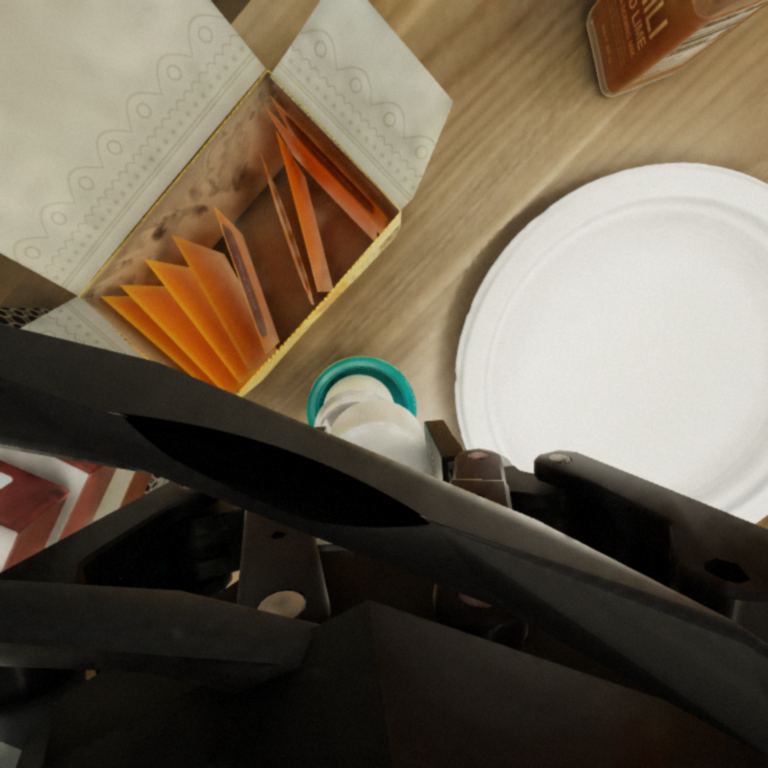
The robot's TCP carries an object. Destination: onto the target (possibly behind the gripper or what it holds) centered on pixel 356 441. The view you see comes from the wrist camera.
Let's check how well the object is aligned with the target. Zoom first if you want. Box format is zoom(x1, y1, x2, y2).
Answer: zoom(240, 340, 480, 580)
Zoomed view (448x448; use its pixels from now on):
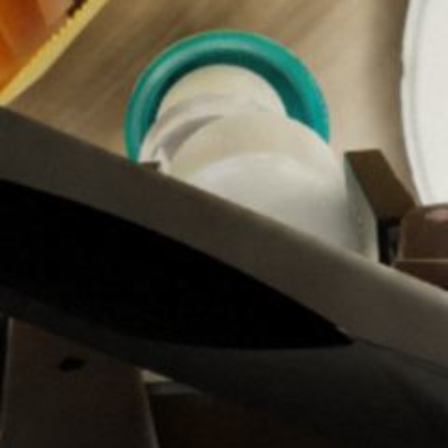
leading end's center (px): [254, 195]
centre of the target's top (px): [217, 190]
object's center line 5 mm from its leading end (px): [255, 208]
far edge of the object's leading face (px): [249, 274]
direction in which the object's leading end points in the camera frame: [-0.04, -0.32, 0.95]
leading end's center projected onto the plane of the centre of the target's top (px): [254, 179]
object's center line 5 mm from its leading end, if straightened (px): [254, 204]
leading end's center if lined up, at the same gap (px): [215, 206]

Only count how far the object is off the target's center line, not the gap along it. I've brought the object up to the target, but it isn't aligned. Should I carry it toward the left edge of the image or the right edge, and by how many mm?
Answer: The left edge, 7.0 mm

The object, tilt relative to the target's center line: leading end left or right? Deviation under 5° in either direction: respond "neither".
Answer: neither

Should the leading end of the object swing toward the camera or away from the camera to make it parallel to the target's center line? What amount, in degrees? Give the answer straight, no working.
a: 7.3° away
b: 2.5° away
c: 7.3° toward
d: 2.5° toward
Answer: a

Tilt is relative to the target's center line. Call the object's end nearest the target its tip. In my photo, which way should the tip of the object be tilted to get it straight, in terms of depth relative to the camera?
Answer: Away from the camera

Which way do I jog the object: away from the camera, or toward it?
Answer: away

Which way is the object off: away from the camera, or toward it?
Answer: toward
